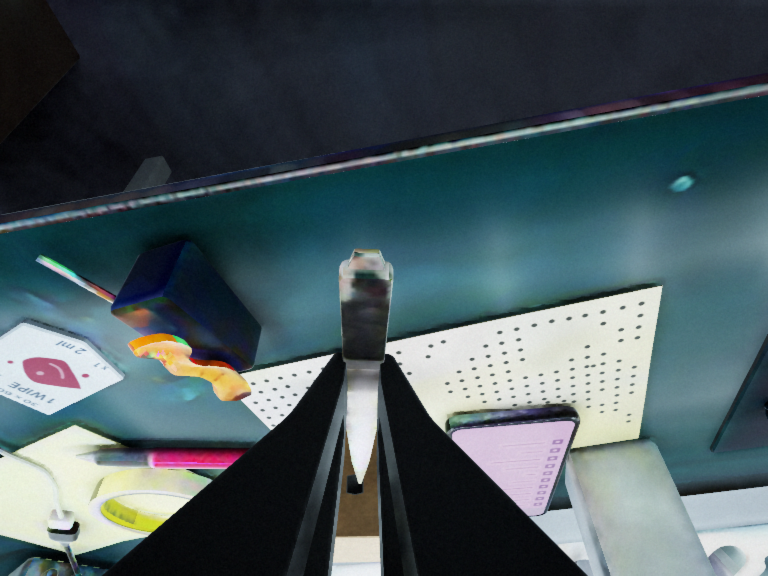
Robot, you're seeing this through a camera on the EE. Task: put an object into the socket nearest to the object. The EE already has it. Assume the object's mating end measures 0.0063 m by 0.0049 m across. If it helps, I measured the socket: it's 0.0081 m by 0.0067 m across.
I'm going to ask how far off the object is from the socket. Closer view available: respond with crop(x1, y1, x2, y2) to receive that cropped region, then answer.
crop(320, 430, 420, 530)
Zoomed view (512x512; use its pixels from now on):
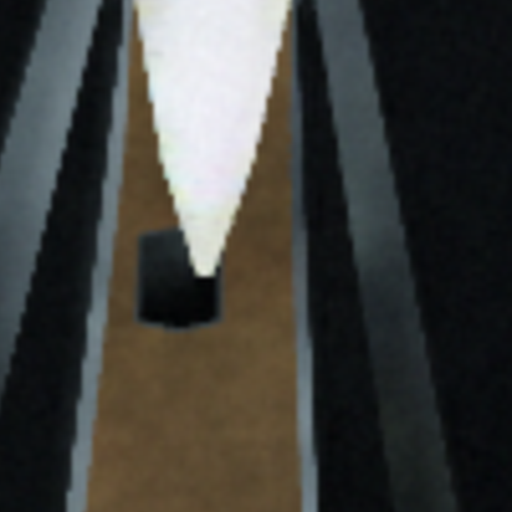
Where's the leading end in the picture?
(205,233)
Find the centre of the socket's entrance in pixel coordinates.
(179,278)
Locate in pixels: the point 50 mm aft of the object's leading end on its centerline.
(213,25)
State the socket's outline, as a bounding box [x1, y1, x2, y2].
[138, 230, 219, 327]
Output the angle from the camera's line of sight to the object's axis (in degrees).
14°
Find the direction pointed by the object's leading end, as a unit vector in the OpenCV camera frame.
[-0.05, 0.59, 0.81]
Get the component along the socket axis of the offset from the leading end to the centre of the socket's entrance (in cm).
1.22 cm
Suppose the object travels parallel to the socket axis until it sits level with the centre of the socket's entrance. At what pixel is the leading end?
(202,296)
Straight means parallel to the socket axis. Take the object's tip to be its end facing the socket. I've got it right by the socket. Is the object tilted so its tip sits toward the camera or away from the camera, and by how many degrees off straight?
Tip away from the camera, 9°
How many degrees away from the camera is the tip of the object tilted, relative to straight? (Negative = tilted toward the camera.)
9°
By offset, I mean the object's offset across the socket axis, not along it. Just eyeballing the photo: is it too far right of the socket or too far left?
It's too far right.
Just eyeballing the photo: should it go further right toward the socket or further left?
It should go further left.
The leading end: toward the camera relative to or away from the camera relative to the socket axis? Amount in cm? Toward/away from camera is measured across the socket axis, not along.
toward, 0.15 cm
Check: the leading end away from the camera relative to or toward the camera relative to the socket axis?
toward
